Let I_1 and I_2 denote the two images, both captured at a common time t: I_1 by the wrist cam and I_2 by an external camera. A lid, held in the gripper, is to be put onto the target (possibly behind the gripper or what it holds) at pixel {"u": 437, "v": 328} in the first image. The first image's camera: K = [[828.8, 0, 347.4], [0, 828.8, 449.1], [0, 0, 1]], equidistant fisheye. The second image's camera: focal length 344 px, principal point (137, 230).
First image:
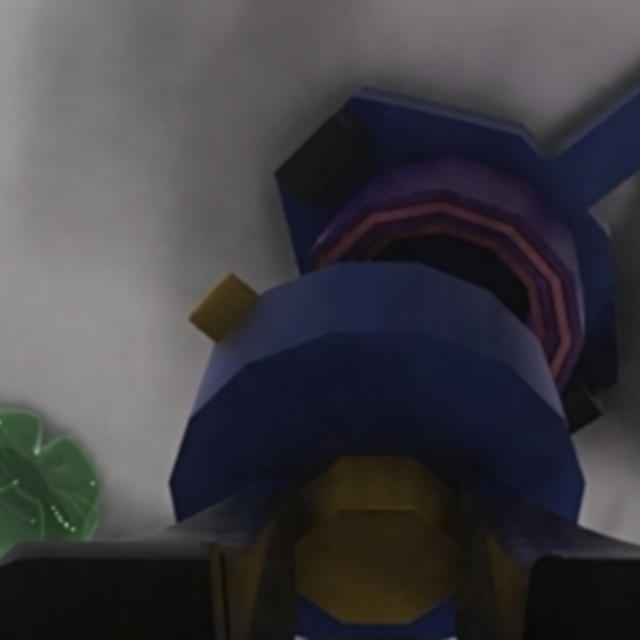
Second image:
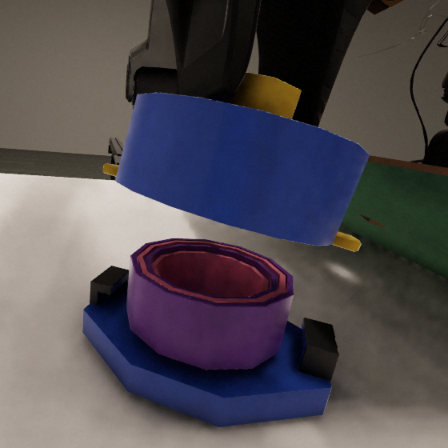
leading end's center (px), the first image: (377, 428)
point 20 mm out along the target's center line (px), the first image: (422, 376)
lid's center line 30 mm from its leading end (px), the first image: (376, 530)
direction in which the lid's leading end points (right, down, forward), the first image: [0.03, -0.59, 0.81]
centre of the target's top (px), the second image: (209, 265)
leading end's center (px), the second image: (217, 206)
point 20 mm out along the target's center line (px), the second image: (217, 216)
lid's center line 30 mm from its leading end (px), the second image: (246, 116)
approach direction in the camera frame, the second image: [-0.08, 0.95, 0.31]
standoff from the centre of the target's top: 26 mm
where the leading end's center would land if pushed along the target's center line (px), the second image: (205, 277)
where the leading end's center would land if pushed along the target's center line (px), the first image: (401, 361)
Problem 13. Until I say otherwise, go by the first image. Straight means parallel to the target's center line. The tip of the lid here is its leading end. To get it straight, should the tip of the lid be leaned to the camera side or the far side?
Lean it 3° to the camera side.
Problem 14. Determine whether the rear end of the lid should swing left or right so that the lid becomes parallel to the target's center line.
left
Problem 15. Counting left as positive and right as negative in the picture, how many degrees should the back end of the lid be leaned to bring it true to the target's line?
11°
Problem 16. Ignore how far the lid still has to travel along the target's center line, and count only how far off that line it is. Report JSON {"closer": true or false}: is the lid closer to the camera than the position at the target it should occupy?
{"closer": false}
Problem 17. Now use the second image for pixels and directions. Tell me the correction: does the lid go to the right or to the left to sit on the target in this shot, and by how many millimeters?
To the right, 1 millimeter
